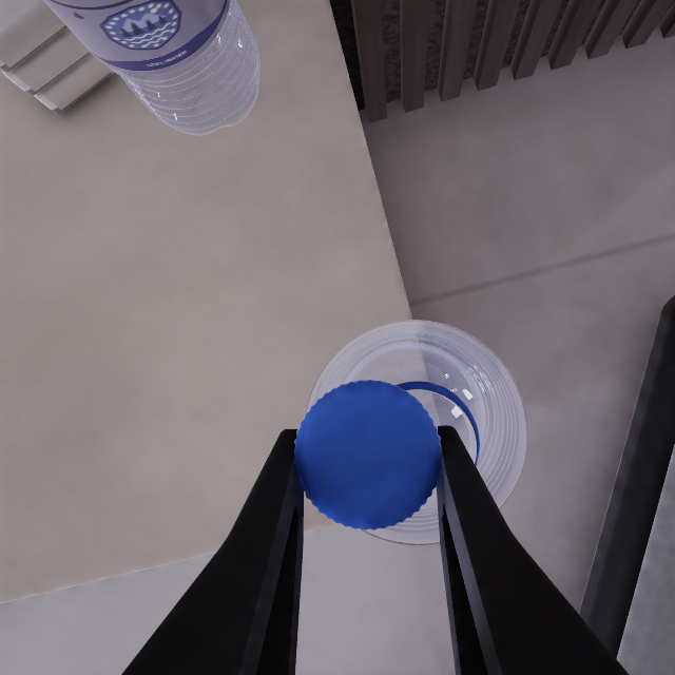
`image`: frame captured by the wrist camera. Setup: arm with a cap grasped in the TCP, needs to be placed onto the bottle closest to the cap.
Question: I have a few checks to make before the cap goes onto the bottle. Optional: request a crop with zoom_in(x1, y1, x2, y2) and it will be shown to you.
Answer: zoom_in(240, 220, 590, 570)
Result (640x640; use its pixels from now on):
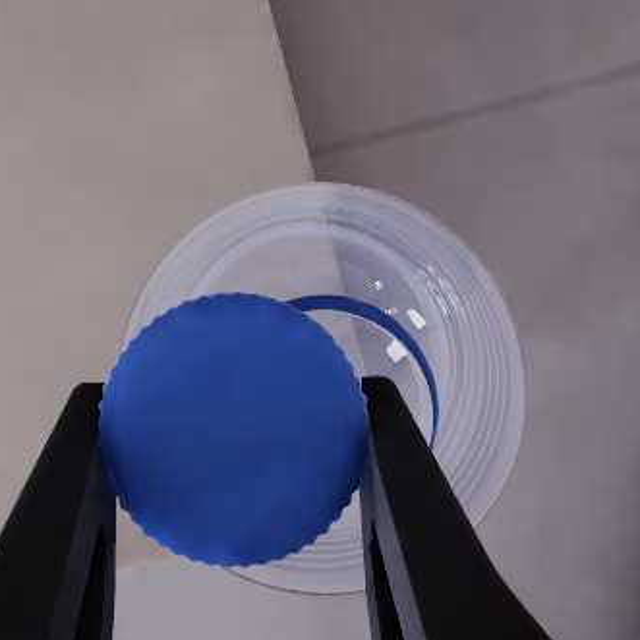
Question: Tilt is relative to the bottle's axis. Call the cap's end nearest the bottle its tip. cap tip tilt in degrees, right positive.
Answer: -1.7
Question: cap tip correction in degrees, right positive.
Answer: 1.7
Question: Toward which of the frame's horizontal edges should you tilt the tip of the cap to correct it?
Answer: Toward the top edge
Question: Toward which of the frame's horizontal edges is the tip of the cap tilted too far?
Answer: Toward the bottom edge
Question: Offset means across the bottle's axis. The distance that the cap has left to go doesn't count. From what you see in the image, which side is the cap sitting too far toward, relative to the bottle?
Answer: The left
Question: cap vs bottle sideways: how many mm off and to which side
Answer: 10.8 mm, left
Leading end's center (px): [234, 423]
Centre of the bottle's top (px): [327, 415]
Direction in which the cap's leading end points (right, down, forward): [0.06, 0.12, 0.99]
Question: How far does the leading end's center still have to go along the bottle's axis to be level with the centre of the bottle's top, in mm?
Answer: Can't tell exactly when looking along the axis: probably 0 to 16 mm. A look from the side would help.
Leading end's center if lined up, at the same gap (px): [330, 425]
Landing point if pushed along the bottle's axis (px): [239, 413]
